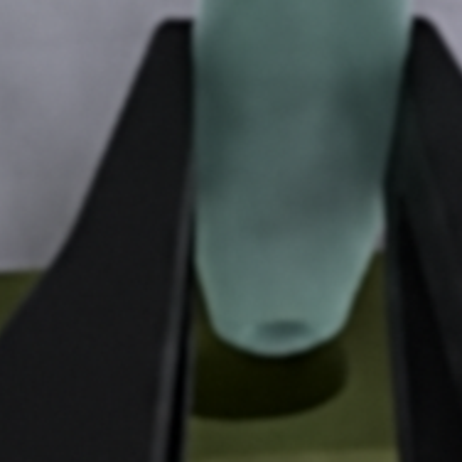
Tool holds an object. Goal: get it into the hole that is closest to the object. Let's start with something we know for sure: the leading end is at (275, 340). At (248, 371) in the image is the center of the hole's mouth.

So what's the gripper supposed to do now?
Swing the object's tail end 2° to the far side, pivoting on its leading end. Shift the object 2.9 mm left and 2.2 mm to the near side. Then slide it straight in.

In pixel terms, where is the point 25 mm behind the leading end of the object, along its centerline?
(284, 234)

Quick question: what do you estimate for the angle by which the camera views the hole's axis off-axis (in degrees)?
26°

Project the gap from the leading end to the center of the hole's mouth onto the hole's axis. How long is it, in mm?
3.6 mm

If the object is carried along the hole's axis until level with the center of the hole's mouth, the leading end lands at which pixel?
(274, 355)

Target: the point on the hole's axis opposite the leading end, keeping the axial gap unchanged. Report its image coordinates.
(248, 356)
